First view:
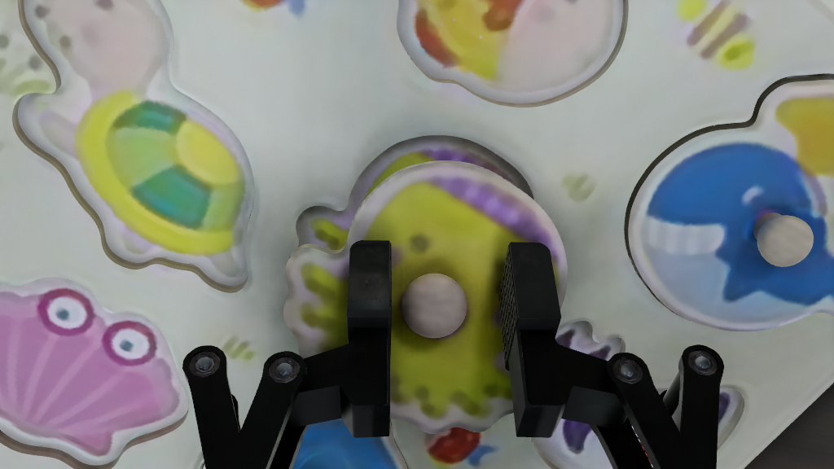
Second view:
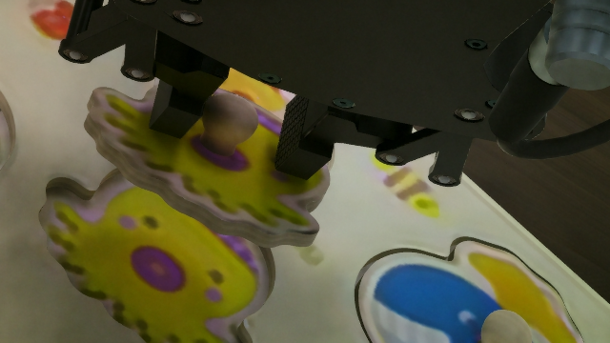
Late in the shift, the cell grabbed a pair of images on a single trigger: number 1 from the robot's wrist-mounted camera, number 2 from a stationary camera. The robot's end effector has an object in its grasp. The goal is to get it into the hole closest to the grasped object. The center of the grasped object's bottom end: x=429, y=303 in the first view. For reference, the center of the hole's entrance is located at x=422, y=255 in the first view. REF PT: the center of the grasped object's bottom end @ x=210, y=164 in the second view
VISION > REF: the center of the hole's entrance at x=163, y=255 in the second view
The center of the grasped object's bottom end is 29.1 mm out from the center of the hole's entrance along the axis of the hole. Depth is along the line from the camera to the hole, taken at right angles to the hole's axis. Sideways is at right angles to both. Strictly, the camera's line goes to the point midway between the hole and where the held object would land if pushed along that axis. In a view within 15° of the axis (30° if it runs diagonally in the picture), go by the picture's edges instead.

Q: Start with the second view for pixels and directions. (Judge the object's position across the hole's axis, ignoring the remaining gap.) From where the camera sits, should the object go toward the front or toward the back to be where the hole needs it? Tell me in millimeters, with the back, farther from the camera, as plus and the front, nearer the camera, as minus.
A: -2 mm

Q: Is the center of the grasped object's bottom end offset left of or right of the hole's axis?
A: left

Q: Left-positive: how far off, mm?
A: 3 mm

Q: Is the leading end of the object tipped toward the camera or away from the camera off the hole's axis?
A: toward

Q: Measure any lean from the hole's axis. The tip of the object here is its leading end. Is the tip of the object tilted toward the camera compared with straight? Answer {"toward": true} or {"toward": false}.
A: {"toward": true}

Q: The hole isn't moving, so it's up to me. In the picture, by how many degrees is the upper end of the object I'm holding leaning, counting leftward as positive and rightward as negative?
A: 7.2°

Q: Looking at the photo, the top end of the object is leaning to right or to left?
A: left

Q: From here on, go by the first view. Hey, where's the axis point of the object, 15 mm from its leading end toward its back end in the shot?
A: x=434, y=326

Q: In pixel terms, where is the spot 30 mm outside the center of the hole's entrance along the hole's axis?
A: x=436, y=318

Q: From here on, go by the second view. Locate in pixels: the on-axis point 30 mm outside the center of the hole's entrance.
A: x=218, y=173

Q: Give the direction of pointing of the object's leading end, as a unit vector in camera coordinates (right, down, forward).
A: [-0.40, 0.79, 0.46]

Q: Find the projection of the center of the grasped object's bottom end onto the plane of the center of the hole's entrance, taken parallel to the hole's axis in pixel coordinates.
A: x=158, y=243

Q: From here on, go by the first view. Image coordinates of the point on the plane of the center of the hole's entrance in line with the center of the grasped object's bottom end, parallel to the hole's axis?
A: x=415, y=244
